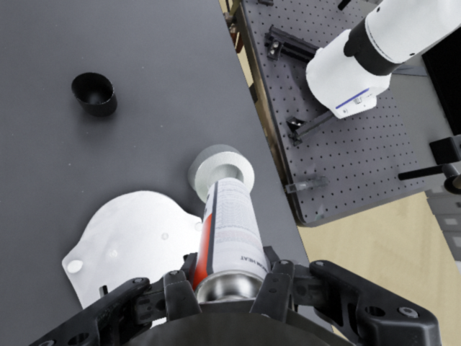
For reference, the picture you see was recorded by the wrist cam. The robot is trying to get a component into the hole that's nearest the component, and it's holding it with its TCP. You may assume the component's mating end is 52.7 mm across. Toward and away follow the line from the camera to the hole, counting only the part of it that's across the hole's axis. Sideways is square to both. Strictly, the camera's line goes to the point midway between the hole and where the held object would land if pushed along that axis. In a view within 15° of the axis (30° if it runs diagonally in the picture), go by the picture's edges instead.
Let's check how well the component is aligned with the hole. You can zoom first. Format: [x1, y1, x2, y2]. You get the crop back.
[120, 96, 370, 346]
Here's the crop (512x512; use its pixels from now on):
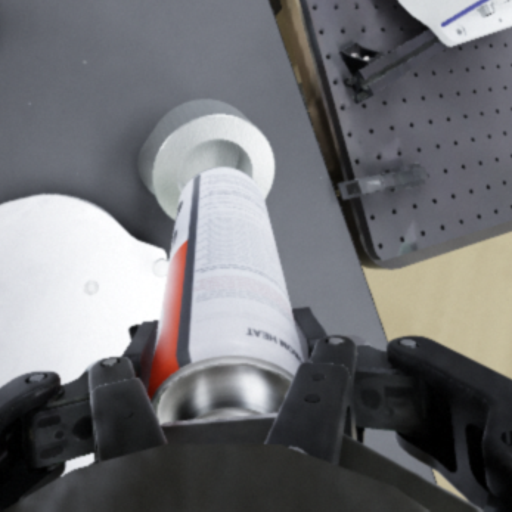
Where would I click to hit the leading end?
x=221, y=204
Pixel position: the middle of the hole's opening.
x=215, y=175
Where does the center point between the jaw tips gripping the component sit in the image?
x=228, y=339
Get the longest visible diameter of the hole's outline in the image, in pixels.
78
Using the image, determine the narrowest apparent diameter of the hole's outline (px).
69
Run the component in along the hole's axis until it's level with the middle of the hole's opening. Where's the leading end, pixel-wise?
x=209, y=180
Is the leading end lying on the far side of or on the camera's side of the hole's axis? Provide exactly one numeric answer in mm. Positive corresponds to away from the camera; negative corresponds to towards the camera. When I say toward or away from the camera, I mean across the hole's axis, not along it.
1.0
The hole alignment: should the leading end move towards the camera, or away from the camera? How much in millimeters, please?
1.0 mm towards
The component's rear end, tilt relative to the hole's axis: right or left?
left
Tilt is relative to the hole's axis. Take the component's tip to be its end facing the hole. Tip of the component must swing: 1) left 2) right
1
